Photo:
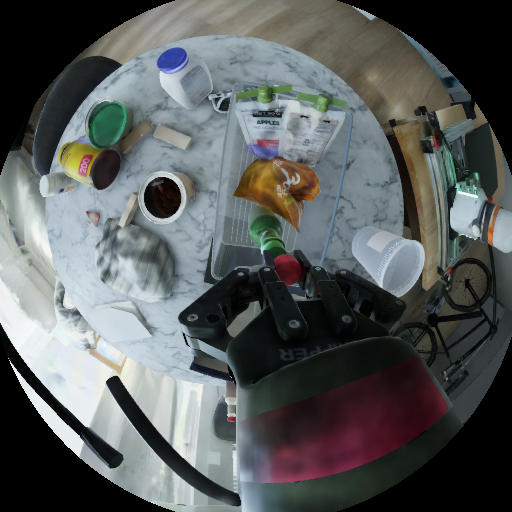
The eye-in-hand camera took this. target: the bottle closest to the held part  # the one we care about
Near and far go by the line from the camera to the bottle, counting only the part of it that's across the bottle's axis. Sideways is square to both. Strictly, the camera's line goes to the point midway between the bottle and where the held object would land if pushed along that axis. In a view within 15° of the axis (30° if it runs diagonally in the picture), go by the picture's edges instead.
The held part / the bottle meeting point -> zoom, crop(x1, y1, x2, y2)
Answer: crop(220, 210, 320, 310)
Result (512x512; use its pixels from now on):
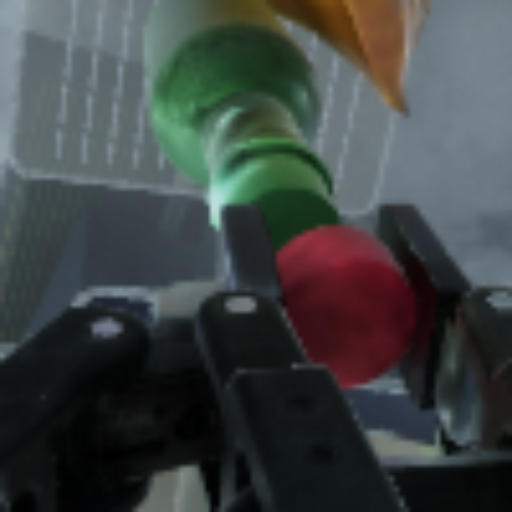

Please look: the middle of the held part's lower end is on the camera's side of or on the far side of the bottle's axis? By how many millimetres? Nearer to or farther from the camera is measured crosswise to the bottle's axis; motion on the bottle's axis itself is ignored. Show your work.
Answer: Leading end at (330, 289), bottle at (287, 239)
Gap along the axis ≈ 19.3 mm
Pushed straight on, it lands at (309, 242)
Its miss has a component of 10.7 px away from the camera
Scale that way ≈ 4.78 px/mm
Offset = 10.7 / 4.78 = 2.2 mm
=> Far side, 2.2 mm

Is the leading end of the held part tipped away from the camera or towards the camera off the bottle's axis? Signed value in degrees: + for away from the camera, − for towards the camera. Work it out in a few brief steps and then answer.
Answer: If it were straight, the held part would be seen about 30° from end-on
It's seen about 30° from end-on
Its back end leans 30 - 30 = 0°
=> 0

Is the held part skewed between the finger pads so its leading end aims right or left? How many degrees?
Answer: Left, 1°

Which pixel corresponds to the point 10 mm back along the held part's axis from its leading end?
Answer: (342, 318)

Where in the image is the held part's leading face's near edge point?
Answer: (306, 230)

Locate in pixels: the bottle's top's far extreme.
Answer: (306, 285)

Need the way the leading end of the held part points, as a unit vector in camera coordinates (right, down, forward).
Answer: [-0.07, -0.41, 0.91]

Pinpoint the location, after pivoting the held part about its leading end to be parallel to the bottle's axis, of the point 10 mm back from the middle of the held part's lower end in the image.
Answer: (342, 318)

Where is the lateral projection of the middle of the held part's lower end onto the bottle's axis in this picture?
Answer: (305, 287)
